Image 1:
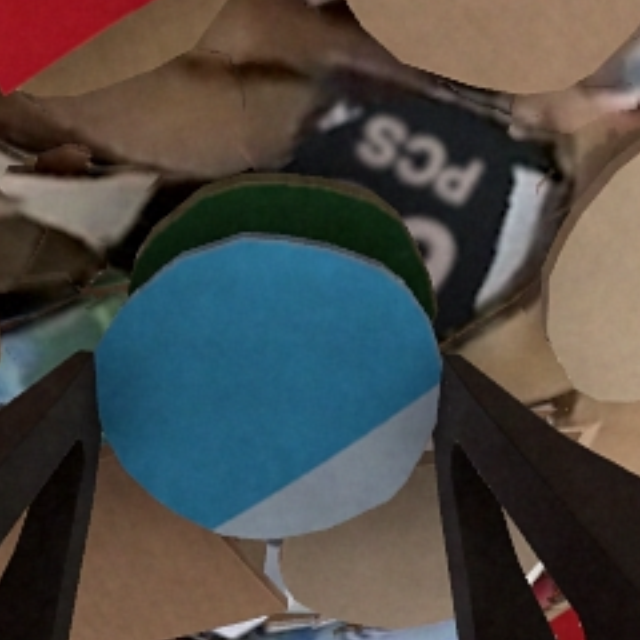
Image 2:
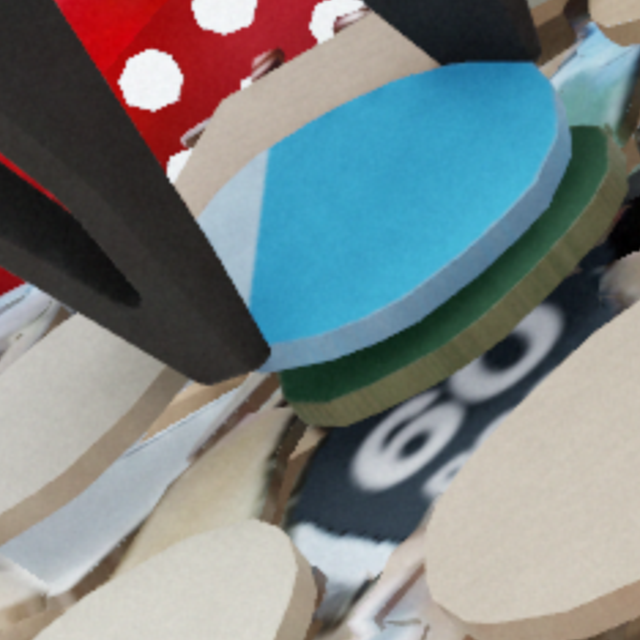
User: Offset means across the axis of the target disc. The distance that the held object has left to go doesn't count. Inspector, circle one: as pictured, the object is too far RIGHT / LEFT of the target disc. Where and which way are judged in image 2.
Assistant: Left
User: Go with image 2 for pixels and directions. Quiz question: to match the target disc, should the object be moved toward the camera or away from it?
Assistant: Toward it
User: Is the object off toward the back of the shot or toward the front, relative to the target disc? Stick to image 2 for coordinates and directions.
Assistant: Toward the back
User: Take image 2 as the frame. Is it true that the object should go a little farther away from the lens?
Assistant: No
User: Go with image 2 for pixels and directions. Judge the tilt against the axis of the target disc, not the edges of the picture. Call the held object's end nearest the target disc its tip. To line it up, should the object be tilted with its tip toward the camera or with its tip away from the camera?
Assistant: Tilt it 10.2° with its tip toward the camera.
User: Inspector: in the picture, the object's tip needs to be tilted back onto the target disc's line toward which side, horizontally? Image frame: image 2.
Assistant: Right
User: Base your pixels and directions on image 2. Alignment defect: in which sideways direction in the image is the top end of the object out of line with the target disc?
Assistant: Right
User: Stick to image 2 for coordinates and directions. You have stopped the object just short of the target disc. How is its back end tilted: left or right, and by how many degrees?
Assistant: Right, 7.2°
